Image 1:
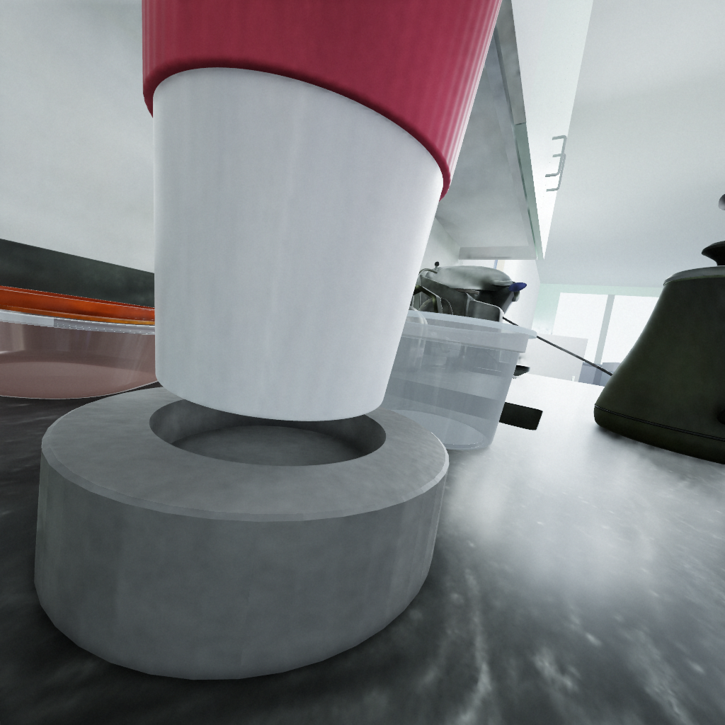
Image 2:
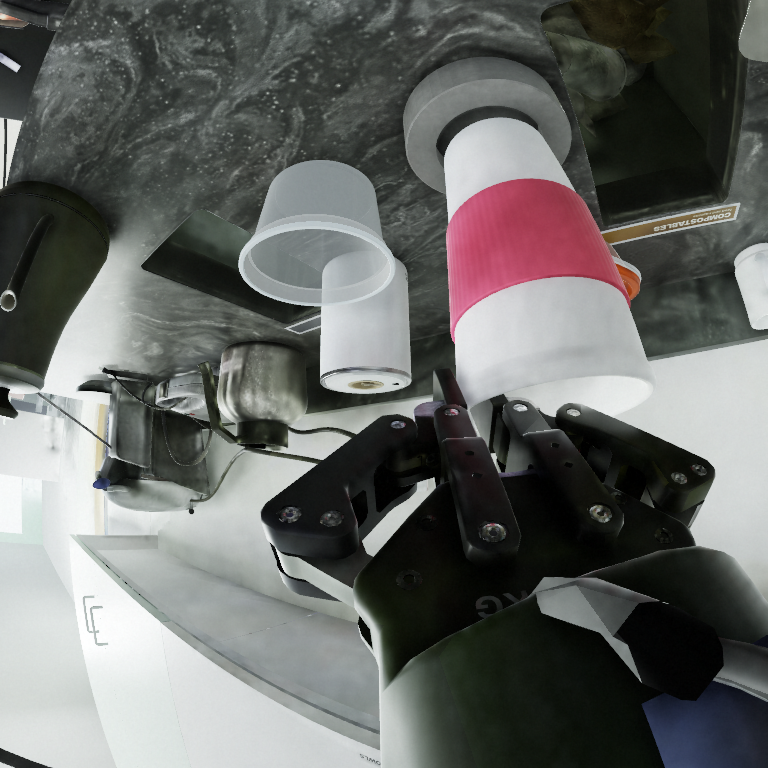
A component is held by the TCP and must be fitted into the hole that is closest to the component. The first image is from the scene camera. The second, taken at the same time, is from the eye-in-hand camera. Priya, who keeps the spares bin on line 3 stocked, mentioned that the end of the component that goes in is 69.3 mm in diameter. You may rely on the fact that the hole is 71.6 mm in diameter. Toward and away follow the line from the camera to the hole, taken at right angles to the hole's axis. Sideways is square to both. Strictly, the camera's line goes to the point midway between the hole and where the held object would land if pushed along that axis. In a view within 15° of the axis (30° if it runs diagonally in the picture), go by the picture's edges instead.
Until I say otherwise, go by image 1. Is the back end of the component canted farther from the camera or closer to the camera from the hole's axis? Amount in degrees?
5.3° closer

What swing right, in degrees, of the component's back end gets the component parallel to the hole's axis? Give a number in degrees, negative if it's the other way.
-1.1
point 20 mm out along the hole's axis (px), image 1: [286, 359]
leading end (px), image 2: [496, 160]
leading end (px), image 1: [280, 380]
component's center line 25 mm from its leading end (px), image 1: [291, 303]
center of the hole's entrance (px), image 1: [279, 418]

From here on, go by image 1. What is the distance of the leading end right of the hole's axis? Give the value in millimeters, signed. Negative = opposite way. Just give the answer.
-1

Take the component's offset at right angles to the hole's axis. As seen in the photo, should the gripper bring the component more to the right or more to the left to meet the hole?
It should bring it more to the right.
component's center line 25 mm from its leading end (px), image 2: [505, 185]
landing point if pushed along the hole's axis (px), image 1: [275, 419]
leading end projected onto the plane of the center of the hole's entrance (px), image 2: [493, 147]
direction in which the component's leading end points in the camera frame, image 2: [-0.02, -0.94, 0.33]
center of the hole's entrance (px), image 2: [490, 148]

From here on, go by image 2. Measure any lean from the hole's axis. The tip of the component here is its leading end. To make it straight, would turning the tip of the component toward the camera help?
Yes
